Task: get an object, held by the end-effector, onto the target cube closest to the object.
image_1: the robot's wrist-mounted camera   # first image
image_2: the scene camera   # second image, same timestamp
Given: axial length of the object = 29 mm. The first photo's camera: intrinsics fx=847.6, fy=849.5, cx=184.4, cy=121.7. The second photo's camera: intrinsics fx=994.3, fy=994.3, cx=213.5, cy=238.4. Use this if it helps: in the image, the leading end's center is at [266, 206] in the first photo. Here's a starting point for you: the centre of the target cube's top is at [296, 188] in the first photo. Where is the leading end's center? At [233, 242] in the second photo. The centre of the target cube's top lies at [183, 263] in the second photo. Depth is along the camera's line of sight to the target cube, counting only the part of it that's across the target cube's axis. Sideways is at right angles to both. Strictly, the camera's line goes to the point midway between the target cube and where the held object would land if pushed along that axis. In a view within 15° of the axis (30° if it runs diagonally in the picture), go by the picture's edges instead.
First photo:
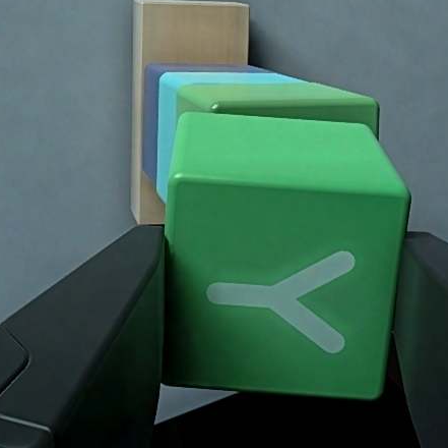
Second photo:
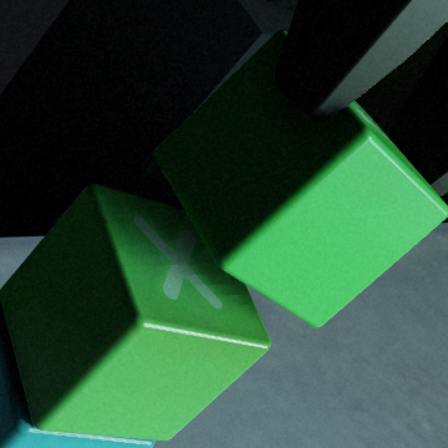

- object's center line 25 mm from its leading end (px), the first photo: [277, 277]
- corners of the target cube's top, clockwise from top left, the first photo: [209, 101], [383, 97], [377, 269], [208, 280]
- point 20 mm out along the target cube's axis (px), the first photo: [342, 218]
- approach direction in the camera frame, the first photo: [-0.20, -0.14, 0.97]
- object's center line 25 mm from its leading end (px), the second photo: [347, 138]
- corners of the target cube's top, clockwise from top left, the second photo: [87, 177], [218, 216], [277, 348], [139, 322]
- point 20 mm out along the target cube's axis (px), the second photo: [261, 181]
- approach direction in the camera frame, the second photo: [-0.61, 0.63, 0.47]
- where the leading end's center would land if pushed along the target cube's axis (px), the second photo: [211, 265]
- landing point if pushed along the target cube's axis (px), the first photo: [255, 197]
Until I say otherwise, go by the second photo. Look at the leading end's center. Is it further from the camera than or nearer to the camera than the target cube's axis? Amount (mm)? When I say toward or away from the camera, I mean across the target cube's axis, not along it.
further, 6.0 mm
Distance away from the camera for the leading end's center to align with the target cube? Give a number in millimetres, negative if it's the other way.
-6.0
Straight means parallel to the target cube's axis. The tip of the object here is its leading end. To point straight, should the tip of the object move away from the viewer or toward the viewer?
away
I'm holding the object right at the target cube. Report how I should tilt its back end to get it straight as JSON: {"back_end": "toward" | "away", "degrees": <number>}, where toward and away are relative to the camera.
{"back_end": "toward", "degrees": 15}
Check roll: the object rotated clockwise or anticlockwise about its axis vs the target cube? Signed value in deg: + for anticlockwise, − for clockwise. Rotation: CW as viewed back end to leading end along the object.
-3
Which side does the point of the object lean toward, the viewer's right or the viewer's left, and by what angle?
The viewer's left, 3°
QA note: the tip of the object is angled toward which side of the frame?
Left
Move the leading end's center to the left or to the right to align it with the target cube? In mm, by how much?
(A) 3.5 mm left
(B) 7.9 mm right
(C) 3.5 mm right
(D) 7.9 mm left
A
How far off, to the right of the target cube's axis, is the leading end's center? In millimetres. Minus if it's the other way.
3.5
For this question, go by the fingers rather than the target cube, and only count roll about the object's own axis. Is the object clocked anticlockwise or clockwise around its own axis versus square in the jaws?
clockwise
